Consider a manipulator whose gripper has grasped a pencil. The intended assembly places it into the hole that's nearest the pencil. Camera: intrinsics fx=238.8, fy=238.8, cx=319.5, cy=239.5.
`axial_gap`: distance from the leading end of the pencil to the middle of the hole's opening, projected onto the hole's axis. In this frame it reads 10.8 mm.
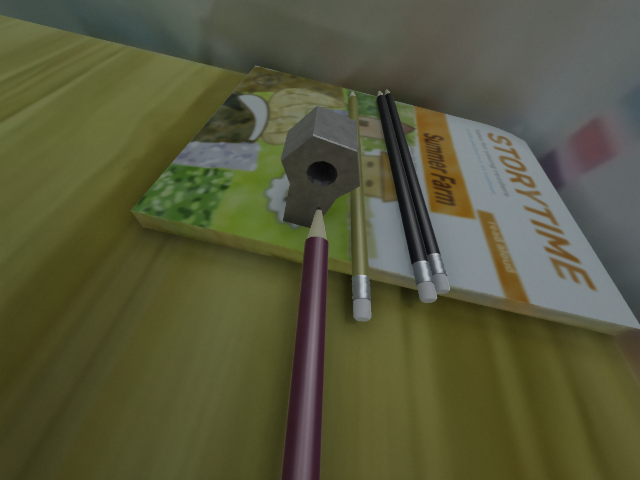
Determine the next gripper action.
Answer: Move the pencil 3.7 mm closer to the camera. Then push it straight in.
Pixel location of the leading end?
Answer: [319, 202]
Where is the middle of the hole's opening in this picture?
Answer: [321, 174]
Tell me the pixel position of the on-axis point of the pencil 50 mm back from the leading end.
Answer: [308, 360]
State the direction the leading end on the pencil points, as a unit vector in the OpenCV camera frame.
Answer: [0.05, -0.83, 0.56]
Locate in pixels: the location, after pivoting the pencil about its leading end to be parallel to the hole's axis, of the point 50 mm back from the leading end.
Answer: [304, 359]
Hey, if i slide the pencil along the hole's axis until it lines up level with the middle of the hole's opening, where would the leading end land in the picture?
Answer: [321, 182]
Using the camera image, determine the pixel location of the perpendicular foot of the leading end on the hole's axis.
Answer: [319, 195]
